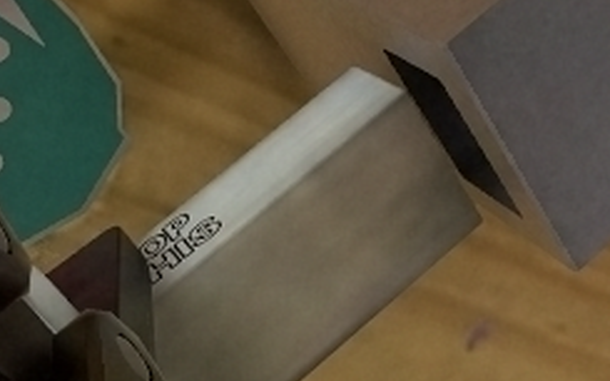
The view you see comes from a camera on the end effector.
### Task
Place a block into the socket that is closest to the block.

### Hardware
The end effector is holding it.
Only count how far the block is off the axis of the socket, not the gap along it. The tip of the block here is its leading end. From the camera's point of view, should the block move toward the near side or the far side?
Toward the near side.
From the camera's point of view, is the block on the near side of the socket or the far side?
The far side.
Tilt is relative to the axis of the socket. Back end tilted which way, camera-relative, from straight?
Toward the camera.
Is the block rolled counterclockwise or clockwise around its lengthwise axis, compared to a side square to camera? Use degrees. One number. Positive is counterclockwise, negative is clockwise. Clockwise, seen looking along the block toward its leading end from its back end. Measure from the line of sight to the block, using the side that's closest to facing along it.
-33
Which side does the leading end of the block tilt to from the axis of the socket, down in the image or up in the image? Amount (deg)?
0°
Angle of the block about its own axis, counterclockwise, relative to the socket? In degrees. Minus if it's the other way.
+2
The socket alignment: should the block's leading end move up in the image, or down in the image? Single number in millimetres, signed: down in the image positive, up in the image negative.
+1.9
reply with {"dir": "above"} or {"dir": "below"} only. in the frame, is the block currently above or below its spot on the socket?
{"dir": "above"}
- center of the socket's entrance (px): [452, 133]
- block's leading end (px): [420, 142]
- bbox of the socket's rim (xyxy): [380, 46, 524, 219]
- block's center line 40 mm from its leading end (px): [194, 332]
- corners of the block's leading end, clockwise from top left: [354, 63], [406, 89], [486, 222], [431, 188]
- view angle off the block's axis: 76°
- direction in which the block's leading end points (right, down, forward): [0.76, -0.63, 0.18]
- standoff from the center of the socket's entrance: 3.1 mm
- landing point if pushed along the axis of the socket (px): [436, 128]
